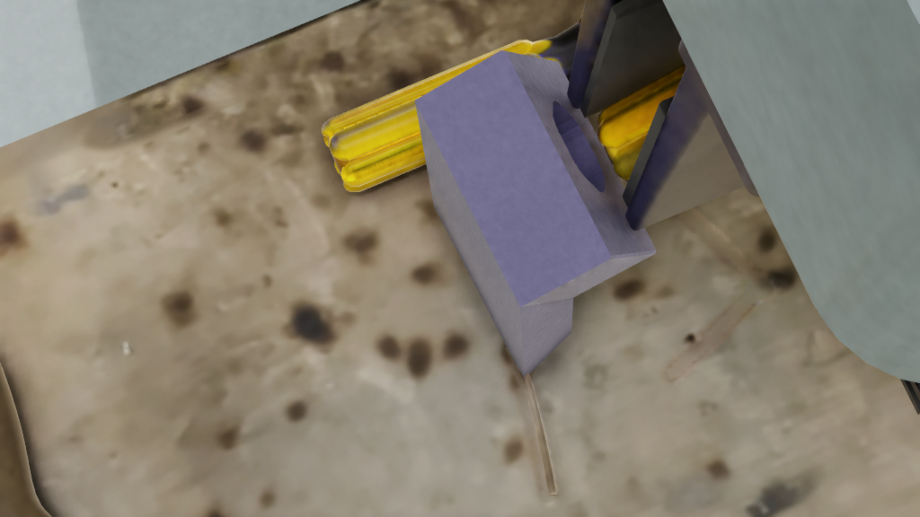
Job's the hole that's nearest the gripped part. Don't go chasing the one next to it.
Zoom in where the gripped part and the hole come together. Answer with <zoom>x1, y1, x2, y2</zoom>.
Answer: <zoom>490, 0, 730, 240</zoom>
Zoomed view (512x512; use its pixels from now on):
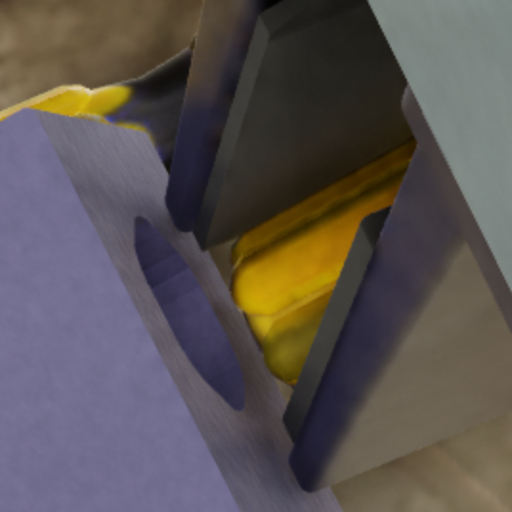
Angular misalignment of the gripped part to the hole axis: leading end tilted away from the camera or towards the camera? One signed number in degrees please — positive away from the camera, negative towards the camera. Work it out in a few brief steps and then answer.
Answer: If it were straight, the gripped part would be seen about 78° from end-on
It's seen about 78° from end-on
Its back end leans 78 - 78 = 0°
Final answer: 0
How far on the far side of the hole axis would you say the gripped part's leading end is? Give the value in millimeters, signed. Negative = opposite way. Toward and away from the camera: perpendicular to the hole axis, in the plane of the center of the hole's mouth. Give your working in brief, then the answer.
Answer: Leading end at [262, 336], hole at [189, 313]
Gap along the axis ≈ 2.8 mm
Pushed straight in, it lands at [236, 351]
Its miss has a component of 22.5 px away from the camera
Scale that way ≈ 2.37 px/mm
Offset = 22.5 / 2.37 = 9.5 mm
Final answer: 9.5
